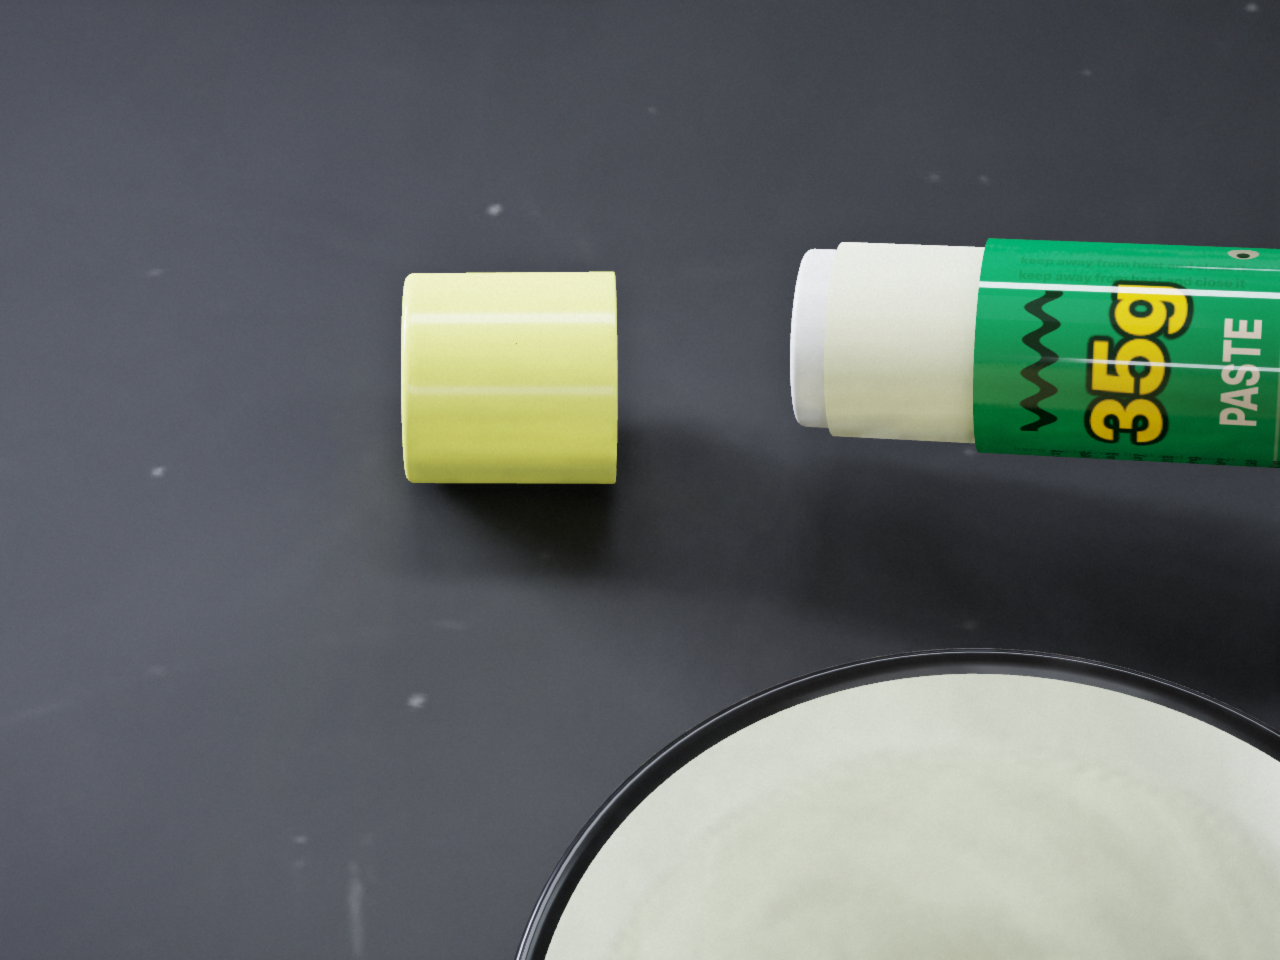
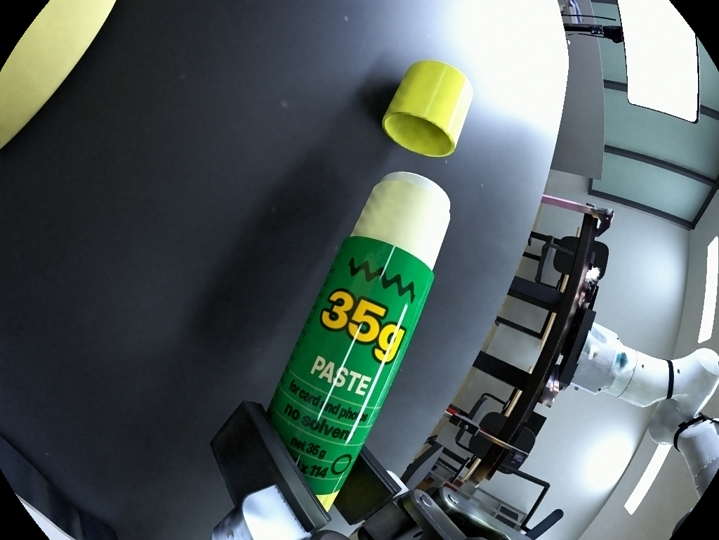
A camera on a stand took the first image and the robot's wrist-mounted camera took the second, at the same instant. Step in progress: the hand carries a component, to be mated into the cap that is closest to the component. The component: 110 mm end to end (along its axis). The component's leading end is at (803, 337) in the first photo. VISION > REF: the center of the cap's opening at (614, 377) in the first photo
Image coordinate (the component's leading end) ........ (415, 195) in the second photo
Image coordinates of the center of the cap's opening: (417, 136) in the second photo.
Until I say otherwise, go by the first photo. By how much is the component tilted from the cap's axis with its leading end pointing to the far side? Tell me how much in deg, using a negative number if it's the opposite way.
+14
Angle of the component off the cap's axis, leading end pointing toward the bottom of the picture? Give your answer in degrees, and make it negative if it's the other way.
-3
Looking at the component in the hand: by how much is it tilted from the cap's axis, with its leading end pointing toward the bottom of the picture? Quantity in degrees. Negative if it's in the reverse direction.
-3
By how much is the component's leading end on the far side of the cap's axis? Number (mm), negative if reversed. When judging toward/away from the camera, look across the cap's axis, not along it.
-9.7
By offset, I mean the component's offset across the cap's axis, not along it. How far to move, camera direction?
9.7 mm away from the camera.
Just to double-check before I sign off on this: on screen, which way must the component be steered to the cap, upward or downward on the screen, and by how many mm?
Downward, 5.6 mm
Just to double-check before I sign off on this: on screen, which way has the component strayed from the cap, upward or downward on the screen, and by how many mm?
Upward, 5.6 mm
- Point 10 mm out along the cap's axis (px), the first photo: (685, 377)
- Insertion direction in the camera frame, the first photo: [-1.00, 0.00, -0.03]
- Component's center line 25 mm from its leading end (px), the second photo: (388, 260)
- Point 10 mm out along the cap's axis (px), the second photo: (409, 156)
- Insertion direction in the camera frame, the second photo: [0.39, -0.92, -0.01]
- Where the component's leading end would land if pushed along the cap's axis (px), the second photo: (439, 133)
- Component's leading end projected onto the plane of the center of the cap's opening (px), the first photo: (616, 337)
